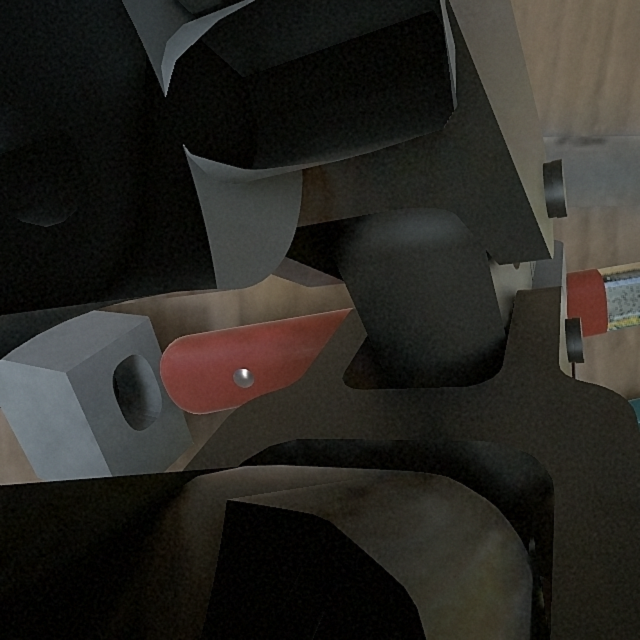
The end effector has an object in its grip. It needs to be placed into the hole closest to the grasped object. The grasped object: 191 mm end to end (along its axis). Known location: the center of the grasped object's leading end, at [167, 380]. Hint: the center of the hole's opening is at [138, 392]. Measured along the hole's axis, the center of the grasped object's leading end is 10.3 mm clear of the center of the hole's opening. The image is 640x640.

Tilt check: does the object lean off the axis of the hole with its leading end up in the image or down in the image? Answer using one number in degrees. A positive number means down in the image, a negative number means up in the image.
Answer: 19

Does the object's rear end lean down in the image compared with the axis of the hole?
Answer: no

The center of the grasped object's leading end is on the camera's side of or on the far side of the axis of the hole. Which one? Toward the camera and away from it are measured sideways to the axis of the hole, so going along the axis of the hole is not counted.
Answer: camera's side

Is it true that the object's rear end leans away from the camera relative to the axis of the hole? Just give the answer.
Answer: yes

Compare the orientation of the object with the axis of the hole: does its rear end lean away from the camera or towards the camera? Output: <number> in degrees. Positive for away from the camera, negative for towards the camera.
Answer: 14

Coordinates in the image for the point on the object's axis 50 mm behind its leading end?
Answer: [399, 339]

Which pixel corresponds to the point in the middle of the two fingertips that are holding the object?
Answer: [504, 325]

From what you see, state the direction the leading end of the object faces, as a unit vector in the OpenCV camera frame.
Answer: [-0.96, 0.18, 0.22]

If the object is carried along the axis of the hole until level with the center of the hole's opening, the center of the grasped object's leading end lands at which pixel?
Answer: [134, 373]

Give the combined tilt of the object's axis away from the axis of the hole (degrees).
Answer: 23°
